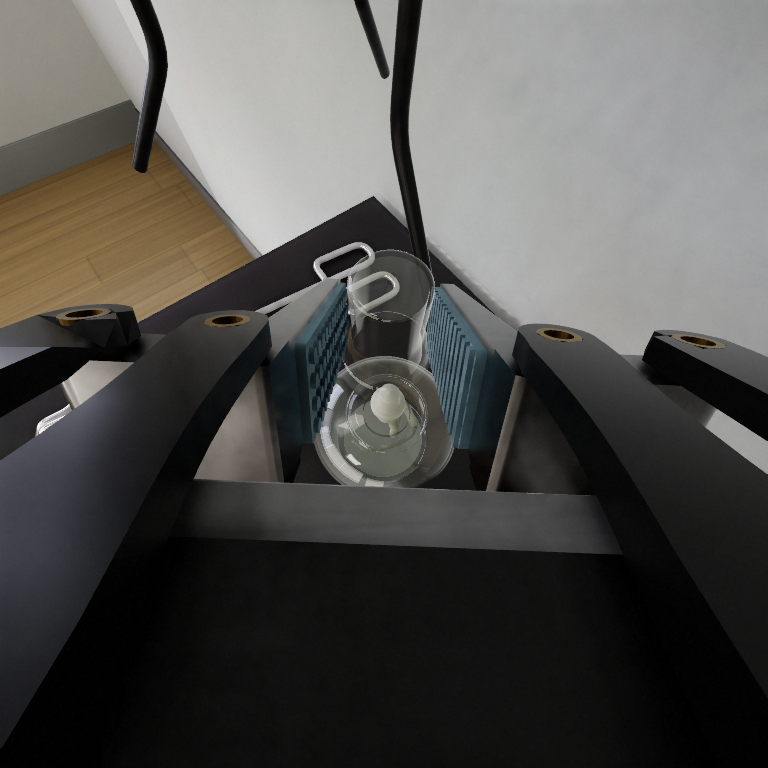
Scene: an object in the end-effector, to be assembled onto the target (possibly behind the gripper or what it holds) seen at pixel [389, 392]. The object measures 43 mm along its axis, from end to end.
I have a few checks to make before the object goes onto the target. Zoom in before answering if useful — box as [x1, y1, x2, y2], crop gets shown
[330, 310, 460, 440]
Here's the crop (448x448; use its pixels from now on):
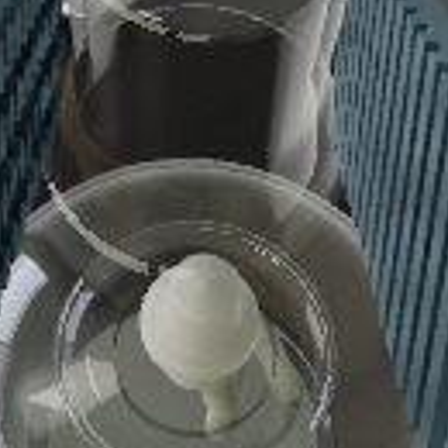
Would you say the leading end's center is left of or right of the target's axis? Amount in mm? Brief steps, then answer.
Leading end at [196, 139], target at [206, 282]
Gap along the axis ≈ 31.3 mm
Pushed straight on, it lands at [186, 240]
Its miss has a component of 24.2 px left
Scale that way ≈ 7.28 px/mm
Offset = 24.2 / 7.28 = 3.3 mm
=> left, 3.3 mm
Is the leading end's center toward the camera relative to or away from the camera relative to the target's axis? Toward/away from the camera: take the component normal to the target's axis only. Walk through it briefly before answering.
Leading end at [196, 139], target at [206, 282]
Gap along the axis ≈ 31.3 mm
Pushed straight on, it lands at [186, 240]
Its miss has a component of 39.9 px away from the camera
Scale that way ≈ 6.83 px/mm
Offset = 39.9 / 6.83 = 5.8 mm
=> away
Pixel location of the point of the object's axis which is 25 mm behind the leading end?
[204, 13]
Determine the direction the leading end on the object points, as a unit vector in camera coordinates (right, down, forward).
[-0.02, 0.36, 0.93]
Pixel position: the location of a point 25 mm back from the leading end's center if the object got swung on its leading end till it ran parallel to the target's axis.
[207, 16]
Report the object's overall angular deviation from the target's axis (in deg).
1°
